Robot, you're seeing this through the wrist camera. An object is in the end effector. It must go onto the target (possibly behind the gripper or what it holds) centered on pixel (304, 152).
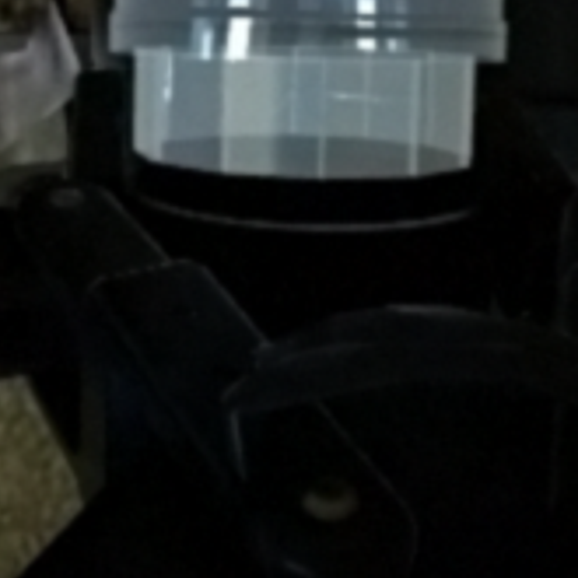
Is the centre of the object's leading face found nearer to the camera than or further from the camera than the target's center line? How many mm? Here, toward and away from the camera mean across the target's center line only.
Can't tell exactly from this view: probably between 3.0 mm nearer and 14.0 mm further. I'd look again from closer, or from another side.

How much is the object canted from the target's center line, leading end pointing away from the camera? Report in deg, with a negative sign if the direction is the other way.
-2.9
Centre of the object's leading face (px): x=309, y=183
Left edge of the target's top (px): x=135, y=147
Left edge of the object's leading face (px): x=120, y=176
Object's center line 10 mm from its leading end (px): x=306, y=249
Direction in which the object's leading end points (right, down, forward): [0.00, -0.99, -0.14]
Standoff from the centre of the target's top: 4.4 mm
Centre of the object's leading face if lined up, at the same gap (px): x=303, y=183
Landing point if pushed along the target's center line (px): x=310, y=152
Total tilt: 2.9°
